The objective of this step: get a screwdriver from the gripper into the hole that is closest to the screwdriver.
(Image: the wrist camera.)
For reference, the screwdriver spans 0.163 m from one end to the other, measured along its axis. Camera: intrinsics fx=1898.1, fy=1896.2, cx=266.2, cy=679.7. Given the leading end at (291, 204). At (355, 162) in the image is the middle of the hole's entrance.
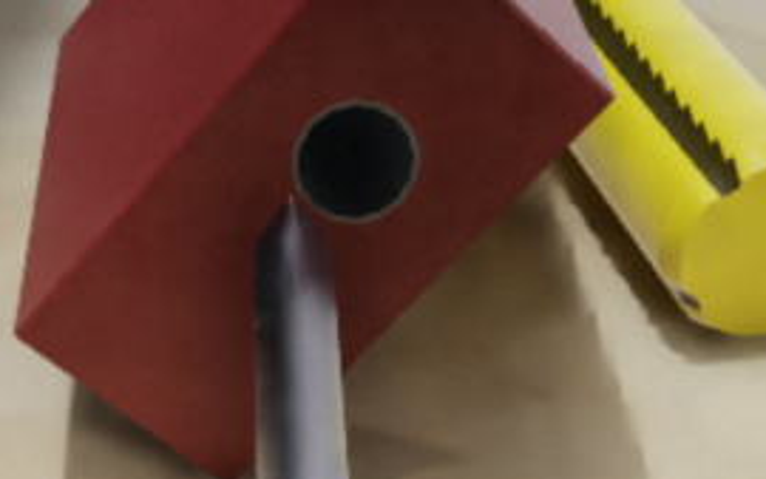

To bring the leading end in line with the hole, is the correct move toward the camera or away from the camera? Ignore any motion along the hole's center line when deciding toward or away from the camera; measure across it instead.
Away
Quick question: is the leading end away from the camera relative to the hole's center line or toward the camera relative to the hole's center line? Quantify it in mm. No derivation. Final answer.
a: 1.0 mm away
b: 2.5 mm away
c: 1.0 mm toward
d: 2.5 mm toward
d
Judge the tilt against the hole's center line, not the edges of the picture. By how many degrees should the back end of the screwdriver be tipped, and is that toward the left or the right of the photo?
2°, toward the right.
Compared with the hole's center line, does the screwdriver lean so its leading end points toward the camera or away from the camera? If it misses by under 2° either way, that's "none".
Toward
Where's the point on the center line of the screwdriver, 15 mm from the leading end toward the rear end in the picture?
(296, 335)
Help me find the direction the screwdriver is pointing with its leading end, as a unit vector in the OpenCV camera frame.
[-0.01, -0.68, 0.74]
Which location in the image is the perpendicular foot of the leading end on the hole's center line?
(366, 231)
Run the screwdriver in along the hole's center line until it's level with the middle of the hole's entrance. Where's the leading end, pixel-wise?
(285, 136)
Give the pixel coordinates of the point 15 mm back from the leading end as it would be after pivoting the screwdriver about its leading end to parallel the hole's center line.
(301, 319)
